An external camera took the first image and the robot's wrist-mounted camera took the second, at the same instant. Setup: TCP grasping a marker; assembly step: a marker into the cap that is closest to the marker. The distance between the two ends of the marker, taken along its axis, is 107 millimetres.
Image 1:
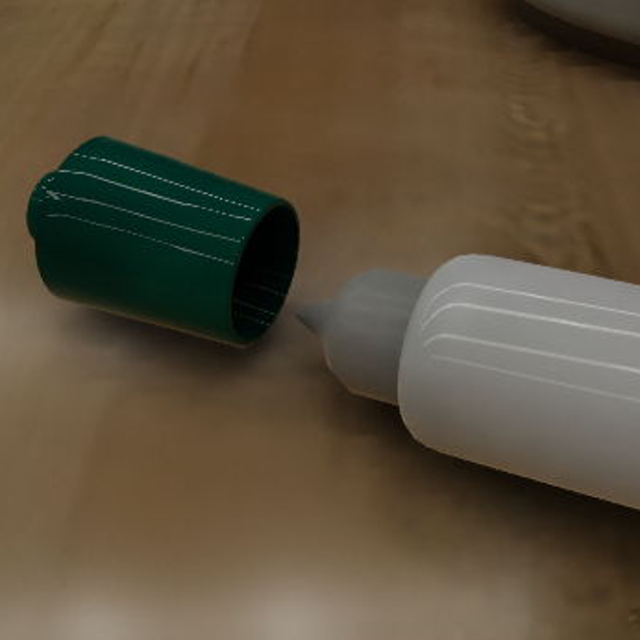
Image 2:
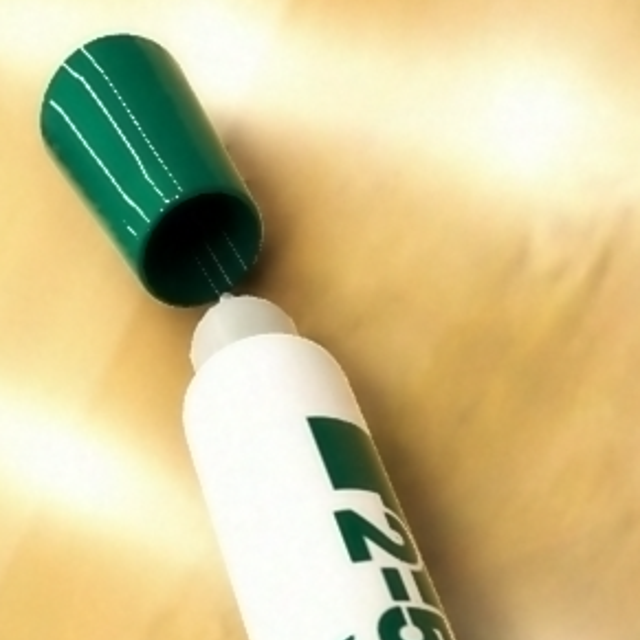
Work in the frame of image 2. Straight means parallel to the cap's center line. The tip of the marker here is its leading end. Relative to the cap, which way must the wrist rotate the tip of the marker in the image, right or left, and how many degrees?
Left, 8.9 degrees

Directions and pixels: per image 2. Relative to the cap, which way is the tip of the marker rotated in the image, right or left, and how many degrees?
Right, 8.9 degrees

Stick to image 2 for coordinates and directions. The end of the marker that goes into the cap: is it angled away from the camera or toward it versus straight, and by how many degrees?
Away from the camera, 9.3°

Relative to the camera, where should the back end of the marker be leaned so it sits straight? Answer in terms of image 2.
Away from the camera

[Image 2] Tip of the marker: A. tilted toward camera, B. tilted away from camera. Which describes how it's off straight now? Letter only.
B

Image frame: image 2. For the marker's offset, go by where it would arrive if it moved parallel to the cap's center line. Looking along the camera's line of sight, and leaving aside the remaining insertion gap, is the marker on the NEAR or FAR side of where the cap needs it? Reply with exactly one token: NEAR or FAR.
FAR
